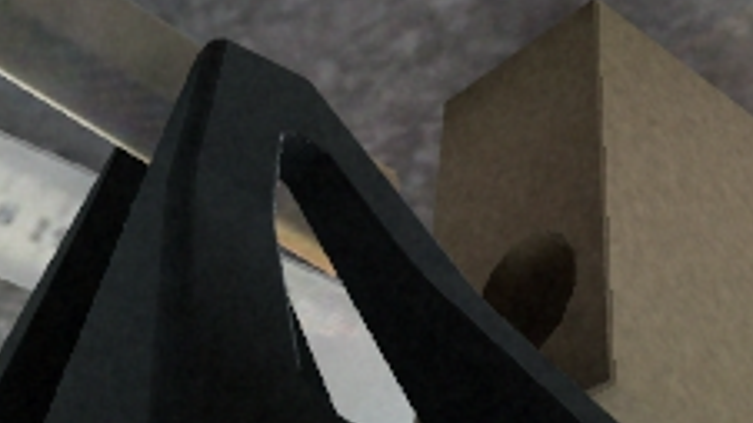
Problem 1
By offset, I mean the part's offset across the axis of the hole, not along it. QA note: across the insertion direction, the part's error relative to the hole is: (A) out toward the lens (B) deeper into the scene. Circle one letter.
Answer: B
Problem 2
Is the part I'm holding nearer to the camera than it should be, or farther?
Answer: It's farther than it should be.
